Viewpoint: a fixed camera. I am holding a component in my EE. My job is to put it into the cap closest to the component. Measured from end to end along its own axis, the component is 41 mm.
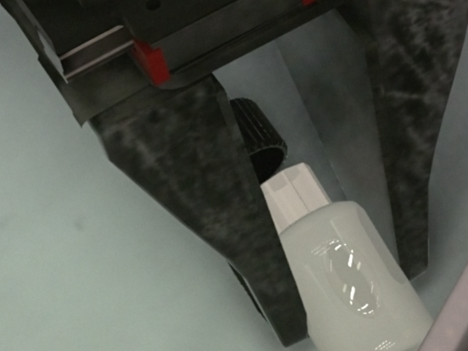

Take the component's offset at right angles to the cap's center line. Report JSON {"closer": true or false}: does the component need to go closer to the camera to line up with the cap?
{"closer": false}
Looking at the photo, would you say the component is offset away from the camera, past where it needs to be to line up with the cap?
No
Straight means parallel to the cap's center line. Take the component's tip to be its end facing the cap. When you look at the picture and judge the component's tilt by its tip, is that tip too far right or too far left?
The tip is too far right.
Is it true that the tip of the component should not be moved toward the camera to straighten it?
Yes
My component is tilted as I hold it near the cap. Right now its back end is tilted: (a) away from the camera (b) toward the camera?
a
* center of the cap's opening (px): (252, 171)
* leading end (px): (280, 181)
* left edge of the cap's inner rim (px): (222, 192)
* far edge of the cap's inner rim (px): (261, 183)
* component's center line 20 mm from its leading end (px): (336, 270)
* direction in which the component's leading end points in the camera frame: [-0.49, -0.82, 0.28]
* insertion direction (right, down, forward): [-0.50, -0.75, 0.43]
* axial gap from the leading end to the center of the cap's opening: 8.4 mm
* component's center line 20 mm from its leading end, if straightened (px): (338, 263)
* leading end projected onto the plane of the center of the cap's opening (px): (257, 147)
